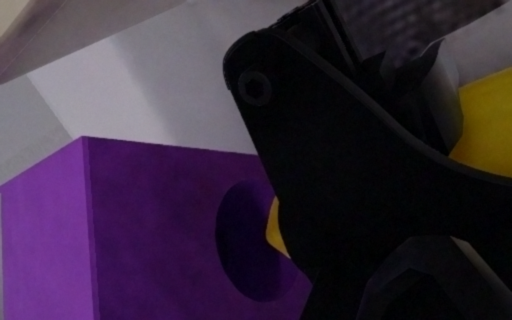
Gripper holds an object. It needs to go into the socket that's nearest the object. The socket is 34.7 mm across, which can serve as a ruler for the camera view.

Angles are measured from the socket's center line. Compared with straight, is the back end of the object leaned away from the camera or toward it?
Away from the camera
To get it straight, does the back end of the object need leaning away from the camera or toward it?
Toward the camera
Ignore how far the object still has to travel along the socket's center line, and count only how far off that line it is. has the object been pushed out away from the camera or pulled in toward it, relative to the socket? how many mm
pulled in toward the camera, 4 mm
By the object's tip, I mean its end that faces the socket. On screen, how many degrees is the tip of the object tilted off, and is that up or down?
9°, down
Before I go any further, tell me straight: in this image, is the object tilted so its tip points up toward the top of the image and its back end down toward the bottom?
No
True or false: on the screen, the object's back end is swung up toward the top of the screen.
True
